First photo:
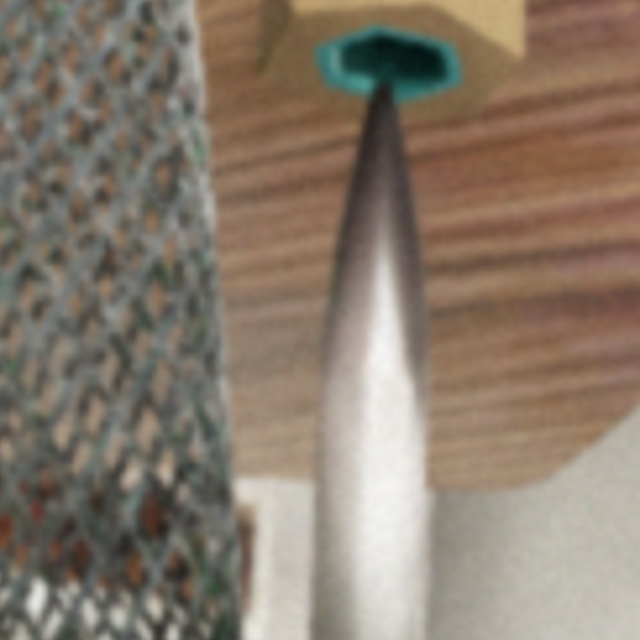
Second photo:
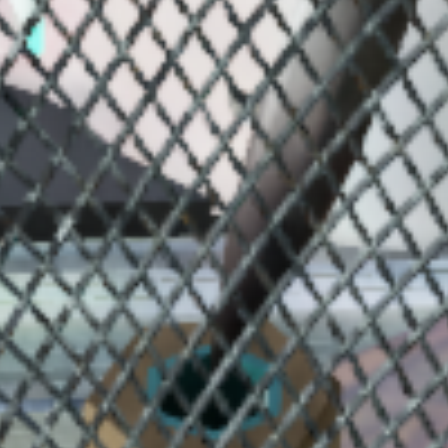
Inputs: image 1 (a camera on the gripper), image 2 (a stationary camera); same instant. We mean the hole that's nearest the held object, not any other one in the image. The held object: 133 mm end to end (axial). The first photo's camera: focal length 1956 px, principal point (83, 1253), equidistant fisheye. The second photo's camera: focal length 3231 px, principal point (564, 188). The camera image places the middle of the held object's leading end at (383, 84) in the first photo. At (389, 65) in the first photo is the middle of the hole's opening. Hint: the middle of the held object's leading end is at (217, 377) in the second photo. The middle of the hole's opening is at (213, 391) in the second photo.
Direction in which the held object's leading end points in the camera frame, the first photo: [0.02, -0.92, -0.40]
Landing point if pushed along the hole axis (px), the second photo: (217, 393)
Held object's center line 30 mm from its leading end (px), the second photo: (338, 52)
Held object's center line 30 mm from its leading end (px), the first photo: (371, 465)

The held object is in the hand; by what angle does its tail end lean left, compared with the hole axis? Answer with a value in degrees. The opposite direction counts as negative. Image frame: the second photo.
-18

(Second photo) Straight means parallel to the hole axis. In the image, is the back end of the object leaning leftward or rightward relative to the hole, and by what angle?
Rightward, 18°
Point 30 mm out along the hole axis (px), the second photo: (211, 79)

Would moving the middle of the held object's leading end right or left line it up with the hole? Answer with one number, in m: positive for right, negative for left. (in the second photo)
0.000

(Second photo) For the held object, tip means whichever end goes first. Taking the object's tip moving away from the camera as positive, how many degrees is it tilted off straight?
-7°

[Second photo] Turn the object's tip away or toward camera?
away
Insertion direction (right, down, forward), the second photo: [-0.06, 0.80, 0.60]
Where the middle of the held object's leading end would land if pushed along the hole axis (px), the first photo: (383, 66)
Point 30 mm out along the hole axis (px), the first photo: (379, 419)
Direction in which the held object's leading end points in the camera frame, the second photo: [-0.35, 0.83, 0.44]

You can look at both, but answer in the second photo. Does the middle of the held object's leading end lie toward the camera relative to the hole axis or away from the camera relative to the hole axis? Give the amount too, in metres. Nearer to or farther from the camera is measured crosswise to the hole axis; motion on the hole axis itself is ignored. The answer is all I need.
0.000 m

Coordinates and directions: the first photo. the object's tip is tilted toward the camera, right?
yes

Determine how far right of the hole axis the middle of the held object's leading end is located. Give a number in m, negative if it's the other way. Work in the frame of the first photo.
0.000
